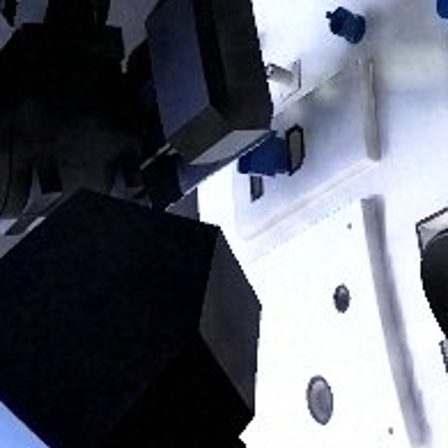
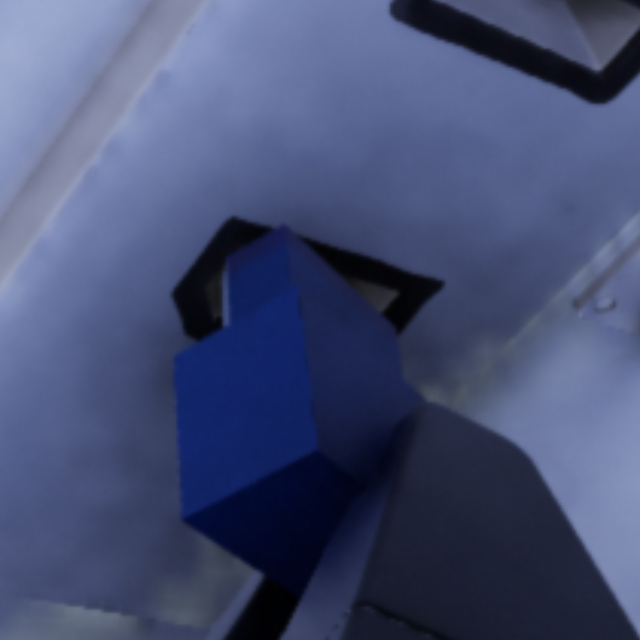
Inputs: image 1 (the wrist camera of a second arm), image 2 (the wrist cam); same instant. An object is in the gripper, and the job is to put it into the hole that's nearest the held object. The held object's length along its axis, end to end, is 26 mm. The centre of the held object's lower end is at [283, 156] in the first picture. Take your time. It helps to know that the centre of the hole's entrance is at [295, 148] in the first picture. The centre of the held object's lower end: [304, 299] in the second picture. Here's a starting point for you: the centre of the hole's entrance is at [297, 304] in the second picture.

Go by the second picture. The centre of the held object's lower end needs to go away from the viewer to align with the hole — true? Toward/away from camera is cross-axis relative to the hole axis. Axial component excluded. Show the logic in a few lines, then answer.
The second picture: leading end at [304, 299], hole at [297, 304]
The first picture: leading end at [283, 156], hole at [295, 148]
Let g be the gap along the axis, d the offset away from the second picture's camera, and s the offset to the right in the second picture
s ≈ 0.7 mm
In the second picture it looks -0.3 mm out along the axis: 0.77 g + 0.63 d = -0.3
In the first picture it looks 5.7 mm across the axis (down is positive): -0.97 d - 0.26 s = 5.7
Solving: g = 4.6 mm, d = -6.1 mm
Final answer: yes

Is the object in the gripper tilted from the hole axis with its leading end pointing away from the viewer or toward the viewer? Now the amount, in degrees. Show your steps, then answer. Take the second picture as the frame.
If it were straight, the object would be seen about 51° from end-on
It's seen about 46° from end-on
Its tail end leans 51 - 46 = 5° toward the viewer, so its leading end points away from the viewer
Final answer: away, 5 degrees

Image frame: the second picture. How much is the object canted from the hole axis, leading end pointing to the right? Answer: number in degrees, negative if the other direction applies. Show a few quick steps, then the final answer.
Leading end at [304, 299]
20 mm back along its center line: [326, 484]
If it were straight, that would be at [354, 489]
The difference has a component of 26.1 px to the left
At about 12.9 px/mm, that's 26.1 / 12.9 = 2.0 mm
Its tail end leans asin(2.0 / 20) = 6° that way, so its leading end points to the right
Final answer: +6
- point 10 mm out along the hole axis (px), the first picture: [280, 142]
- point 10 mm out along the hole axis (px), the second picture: [319, 390]
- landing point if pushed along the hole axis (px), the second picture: [293, 260]
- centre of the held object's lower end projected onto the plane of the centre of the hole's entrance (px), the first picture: [290, 159]

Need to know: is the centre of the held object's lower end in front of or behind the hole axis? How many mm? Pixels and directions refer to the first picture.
behind, 2.3 mm

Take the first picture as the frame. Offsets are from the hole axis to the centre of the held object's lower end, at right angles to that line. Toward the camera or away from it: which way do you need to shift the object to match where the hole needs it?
Toward

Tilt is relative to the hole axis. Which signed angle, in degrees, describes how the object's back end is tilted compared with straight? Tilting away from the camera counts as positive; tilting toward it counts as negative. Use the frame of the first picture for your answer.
-4°

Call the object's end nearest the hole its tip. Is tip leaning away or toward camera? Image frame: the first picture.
away
